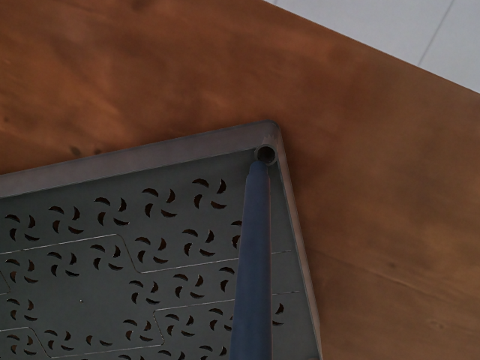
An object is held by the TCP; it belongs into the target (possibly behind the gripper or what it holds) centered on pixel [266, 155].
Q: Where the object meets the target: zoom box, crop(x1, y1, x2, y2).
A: crop(210, 110, 310, 210)
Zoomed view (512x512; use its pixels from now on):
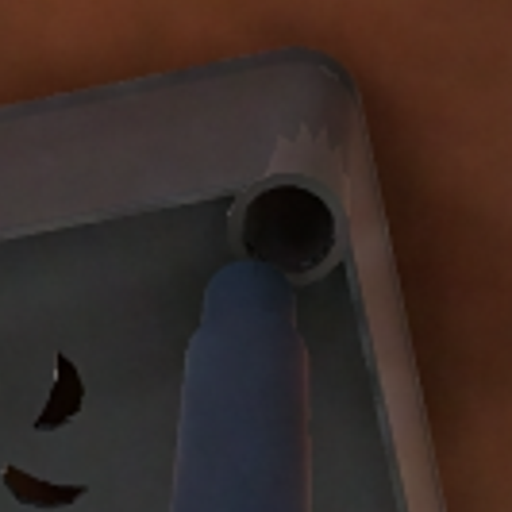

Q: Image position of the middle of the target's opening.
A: x=288, y=230

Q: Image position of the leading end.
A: x=249, y=301

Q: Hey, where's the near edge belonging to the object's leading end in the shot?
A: x=253, y=259

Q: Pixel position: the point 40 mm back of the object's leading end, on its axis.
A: x=243, y=448

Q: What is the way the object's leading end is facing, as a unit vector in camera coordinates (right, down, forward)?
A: [0.06, -0.46, 0.88]

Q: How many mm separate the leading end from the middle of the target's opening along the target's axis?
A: 2.7 mm

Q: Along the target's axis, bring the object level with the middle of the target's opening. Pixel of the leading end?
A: x=250, y=294

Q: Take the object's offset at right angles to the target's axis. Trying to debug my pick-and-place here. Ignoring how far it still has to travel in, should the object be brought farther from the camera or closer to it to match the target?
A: Closer

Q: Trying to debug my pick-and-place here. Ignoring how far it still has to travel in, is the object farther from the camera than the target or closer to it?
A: Farther

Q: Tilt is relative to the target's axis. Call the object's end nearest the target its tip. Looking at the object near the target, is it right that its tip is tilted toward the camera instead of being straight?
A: Yes
